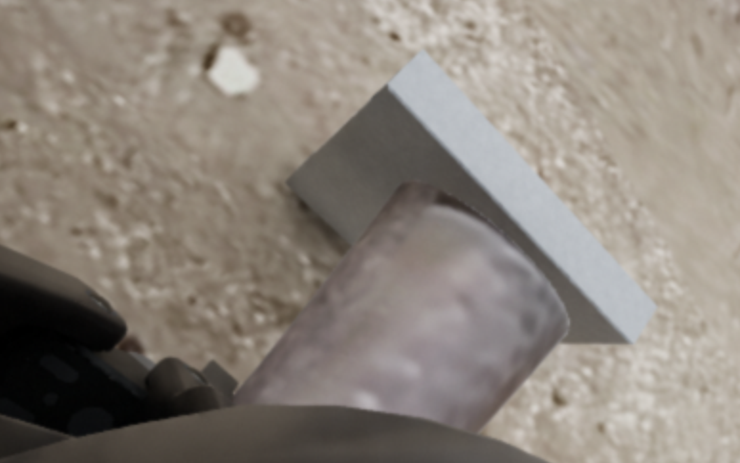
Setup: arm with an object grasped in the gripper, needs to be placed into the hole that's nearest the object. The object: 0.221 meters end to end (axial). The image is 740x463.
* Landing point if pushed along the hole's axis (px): (517, 216)
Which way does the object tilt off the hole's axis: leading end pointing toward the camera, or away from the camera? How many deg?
Toward, 0.6°
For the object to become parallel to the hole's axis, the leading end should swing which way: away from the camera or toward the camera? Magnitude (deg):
Away, 0.6°
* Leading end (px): (483, 259)
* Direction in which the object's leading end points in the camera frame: [0.58, -0.72, 0.38]
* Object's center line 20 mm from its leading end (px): (435, 318)
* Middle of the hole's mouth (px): (485, 255)
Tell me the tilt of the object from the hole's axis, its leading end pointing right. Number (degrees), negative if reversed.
+0.7
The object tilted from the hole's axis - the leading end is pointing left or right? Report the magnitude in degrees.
Right, 0.7°
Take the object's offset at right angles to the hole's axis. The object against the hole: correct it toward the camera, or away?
away
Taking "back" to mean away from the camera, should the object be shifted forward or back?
back
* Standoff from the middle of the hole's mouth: 15.4 mm
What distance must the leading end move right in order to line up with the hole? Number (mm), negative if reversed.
-0.2
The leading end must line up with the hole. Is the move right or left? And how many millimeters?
Left, 0.2 mm
